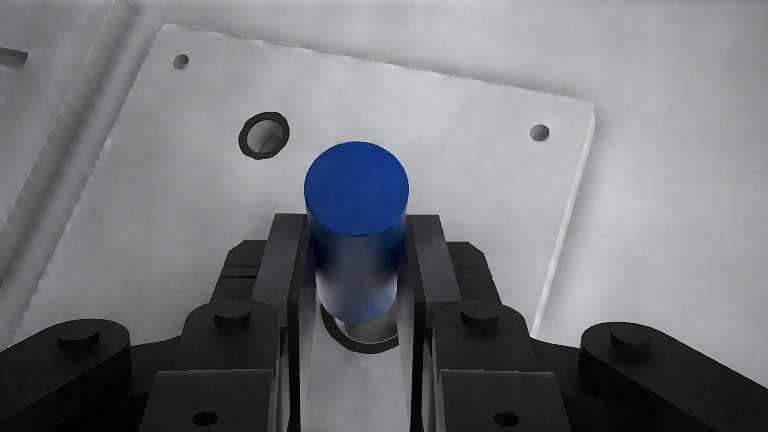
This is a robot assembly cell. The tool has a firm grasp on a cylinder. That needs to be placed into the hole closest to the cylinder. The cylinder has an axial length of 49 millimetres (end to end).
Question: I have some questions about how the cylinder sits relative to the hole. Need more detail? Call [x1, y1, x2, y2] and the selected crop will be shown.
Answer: [200, 110, 490, 400]
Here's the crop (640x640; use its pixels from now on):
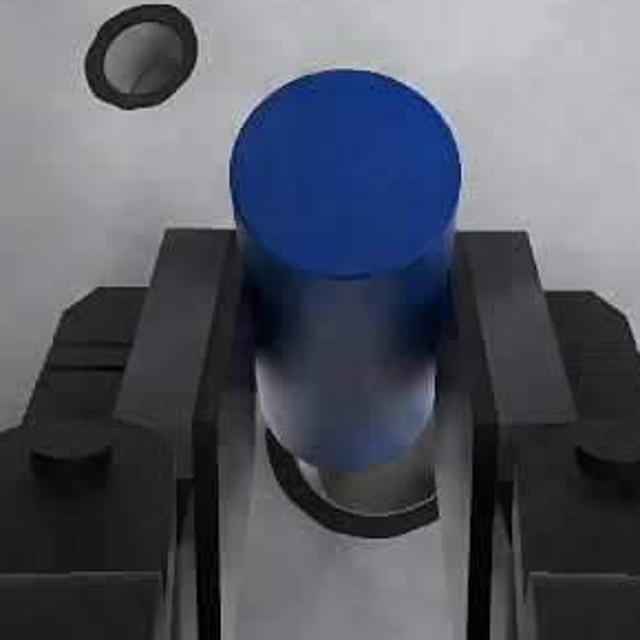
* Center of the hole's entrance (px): (382, 425)
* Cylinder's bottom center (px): (346, 388)
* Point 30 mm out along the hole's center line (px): (300, 312)
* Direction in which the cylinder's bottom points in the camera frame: [-0.03, 0.38, 0.93]
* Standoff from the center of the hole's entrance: 0.56 cm
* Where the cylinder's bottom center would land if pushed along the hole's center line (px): (360, 407)

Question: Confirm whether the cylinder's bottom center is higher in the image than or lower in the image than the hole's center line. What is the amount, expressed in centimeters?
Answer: 0.19 cm higher

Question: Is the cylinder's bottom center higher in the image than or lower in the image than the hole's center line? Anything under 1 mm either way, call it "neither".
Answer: Higher

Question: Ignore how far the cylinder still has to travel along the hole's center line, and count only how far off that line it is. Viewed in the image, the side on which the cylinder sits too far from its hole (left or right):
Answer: Left

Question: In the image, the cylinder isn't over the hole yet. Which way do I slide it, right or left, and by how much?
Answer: Right, 2.1 mm

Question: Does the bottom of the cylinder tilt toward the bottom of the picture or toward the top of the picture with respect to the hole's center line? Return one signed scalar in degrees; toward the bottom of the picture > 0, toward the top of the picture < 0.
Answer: -1

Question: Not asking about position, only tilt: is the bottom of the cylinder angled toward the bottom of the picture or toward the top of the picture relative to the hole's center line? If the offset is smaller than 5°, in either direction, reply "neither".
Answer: neither

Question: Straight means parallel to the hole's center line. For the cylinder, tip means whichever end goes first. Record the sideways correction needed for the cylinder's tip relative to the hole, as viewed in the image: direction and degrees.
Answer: Right, 13°
